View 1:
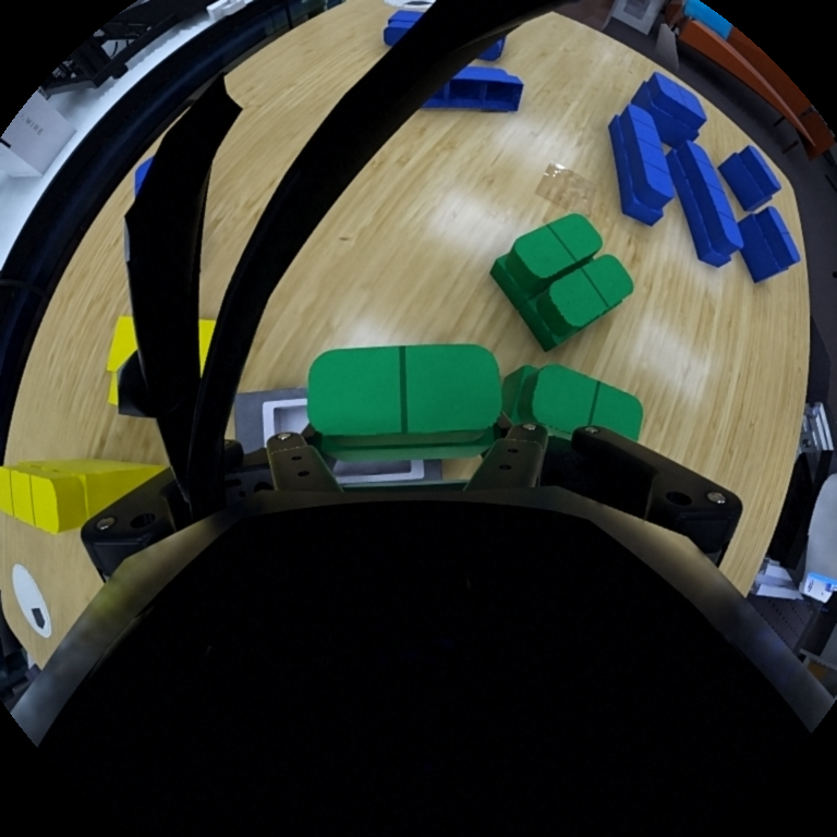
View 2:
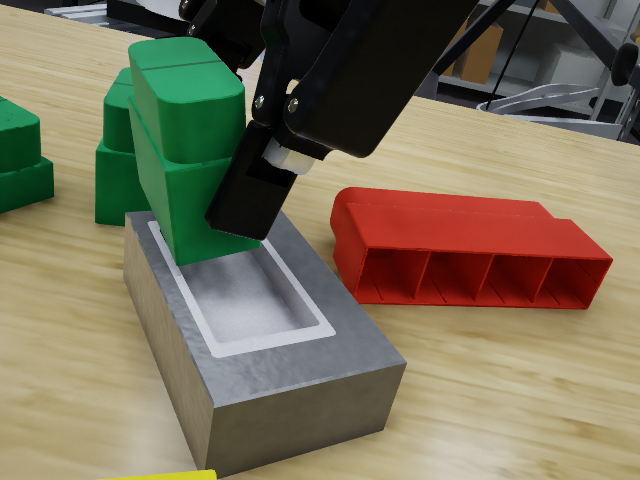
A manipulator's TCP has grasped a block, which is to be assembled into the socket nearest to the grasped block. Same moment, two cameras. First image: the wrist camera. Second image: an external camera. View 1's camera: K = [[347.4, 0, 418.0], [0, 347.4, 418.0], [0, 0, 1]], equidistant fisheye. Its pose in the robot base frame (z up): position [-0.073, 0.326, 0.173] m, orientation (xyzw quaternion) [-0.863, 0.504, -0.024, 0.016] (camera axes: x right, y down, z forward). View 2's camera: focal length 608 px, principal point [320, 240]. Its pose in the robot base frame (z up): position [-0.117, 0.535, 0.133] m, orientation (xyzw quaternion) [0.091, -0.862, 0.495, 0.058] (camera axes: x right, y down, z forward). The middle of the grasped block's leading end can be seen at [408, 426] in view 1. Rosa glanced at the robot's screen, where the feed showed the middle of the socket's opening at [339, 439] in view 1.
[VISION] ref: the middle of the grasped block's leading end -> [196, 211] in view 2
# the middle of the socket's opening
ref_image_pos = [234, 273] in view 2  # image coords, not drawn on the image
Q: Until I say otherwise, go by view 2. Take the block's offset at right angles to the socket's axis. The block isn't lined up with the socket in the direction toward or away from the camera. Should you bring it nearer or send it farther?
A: Nearer
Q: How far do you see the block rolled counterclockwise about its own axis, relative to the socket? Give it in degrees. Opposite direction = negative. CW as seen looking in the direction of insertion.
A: -1.9
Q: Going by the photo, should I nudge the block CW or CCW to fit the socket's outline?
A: Nudge it 1.9° CCW.
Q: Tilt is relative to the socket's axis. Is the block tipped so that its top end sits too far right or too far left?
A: left
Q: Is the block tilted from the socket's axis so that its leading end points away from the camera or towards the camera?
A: Away
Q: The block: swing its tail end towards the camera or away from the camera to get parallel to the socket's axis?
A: Away
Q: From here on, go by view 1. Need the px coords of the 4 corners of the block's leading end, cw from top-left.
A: [341, 396], [473, 391], [477, 457], [341, 462]
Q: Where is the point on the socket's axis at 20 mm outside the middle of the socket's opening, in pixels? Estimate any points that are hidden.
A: [330, 440]
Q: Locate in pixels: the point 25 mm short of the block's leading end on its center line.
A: [406, 413]
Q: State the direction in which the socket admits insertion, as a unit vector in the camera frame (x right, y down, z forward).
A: [-0.03, 0.05, 1.00]
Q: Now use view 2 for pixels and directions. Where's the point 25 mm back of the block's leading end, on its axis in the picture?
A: [190, 154]
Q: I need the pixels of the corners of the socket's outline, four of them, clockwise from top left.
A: [158, 228], [246, 221], [321, 324], [217, 344]
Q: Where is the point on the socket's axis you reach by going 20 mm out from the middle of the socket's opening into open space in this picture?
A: [241, 225]
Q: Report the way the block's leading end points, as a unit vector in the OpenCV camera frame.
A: [-0.04, 0.81, 0.59]
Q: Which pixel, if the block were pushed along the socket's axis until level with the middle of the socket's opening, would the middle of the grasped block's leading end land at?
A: [194, 225]
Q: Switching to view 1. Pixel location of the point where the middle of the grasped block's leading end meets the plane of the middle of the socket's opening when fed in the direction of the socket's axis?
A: [408, 426]
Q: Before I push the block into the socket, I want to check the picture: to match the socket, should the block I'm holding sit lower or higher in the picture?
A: lower
